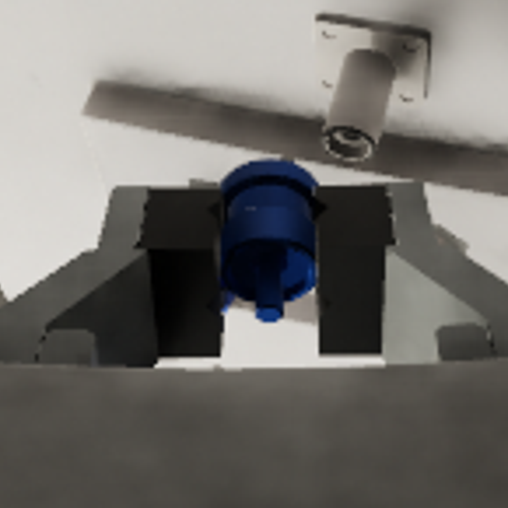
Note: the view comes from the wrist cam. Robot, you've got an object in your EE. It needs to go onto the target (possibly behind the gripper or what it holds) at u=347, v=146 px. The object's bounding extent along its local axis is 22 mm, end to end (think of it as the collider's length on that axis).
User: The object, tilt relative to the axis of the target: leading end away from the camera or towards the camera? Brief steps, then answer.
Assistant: If it were straight, the object would be seen about 60° from end-on
It's seen about 44° from end-on
Its rear end leans 60 - 44 = 16° towards the camera, so its leading end points away from the camera
=> Away
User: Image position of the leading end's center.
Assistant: [269, 194]
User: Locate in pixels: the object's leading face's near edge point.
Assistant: [276, 156]
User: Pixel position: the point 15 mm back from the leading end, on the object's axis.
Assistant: [269, 274]
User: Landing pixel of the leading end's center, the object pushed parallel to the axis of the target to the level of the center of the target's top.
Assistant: [289, 134]
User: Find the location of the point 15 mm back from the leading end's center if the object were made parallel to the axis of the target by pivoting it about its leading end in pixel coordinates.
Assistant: [239, 286]
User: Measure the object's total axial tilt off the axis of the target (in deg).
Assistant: 21°
